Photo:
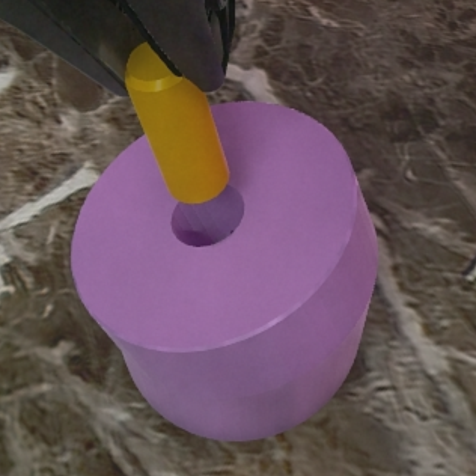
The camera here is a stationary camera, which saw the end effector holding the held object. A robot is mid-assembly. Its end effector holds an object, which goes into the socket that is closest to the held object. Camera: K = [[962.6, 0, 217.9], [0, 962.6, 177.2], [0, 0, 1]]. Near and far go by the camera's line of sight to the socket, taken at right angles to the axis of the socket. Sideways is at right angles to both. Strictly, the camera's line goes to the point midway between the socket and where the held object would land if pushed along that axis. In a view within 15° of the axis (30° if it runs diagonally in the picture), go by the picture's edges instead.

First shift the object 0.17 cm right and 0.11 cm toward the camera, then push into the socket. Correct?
No. That move goes the wrong way. Tilt the object's tail end 6° left and 3° away from the camera, pivoting on its leading end. Shift the object 0.17 cm left and 0.11 cm toward the camera. Then slide it straight in.
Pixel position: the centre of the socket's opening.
(207, 214)
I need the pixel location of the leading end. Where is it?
(199, 181)
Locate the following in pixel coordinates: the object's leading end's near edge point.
(211, 203)
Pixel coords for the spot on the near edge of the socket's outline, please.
(222, 240)
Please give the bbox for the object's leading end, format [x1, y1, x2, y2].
[168, 156, 230, 207]
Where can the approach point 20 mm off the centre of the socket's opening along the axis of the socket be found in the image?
(169, 149)
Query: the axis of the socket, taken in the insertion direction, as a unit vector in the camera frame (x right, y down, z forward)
[0.32, 0.60, 0.73]
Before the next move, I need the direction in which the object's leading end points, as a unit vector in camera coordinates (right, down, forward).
[0.20, 0.61, 0.76]
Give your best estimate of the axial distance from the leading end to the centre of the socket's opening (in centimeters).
0.79 cm
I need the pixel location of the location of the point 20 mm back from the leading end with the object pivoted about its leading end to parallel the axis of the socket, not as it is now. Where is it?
(159, 111)
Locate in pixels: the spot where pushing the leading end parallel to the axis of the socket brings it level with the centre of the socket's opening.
(213, 206)
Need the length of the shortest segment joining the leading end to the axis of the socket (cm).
0.20 cm
